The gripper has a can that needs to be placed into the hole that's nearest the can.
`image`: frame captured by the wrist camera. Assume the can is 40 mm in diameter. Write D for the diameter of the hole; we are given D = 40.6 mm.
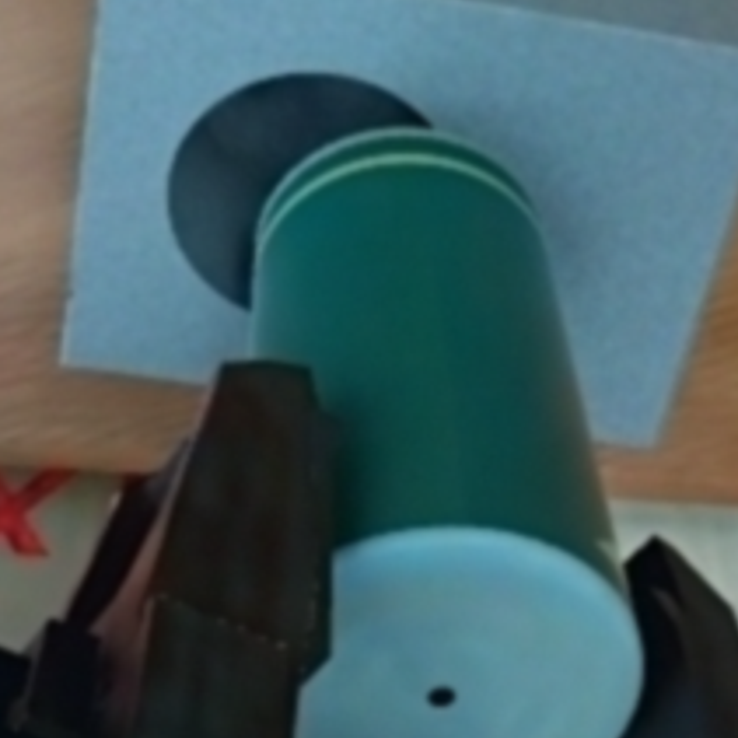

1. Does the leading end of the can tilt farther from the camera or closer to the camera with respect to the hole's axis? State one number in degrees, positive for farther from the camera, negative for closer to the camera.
-1.2

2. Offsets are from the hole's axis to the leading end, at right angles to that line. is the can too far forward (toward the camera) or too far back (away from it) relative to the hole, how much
too far back, 5.6 mm

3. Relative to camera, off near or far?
Far

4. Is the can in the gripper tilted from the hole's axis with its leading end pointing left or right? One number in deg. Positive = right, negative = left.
-2.5

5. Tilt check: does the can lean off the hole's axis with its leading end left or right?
left

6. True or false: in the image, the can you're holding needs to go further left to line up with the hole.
True

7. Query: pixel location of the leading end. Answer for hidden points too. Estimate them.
(400, 250)

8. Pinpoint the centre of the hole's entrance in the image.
(314, 205)

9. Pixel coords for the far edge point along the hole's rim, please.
(311, 326)

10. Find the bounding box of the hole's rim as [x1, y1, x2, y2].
[167, 72, 461, 325]

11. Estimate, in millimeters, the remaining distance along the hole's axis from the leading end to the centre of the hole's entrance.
2.2 mm

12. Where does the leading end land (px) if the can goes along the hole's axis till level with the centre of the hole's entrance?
(400, 242)

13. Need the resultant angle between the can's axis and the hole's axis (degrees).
2.8 degrees

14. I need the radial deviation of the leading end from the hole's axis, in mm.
13.3 mm
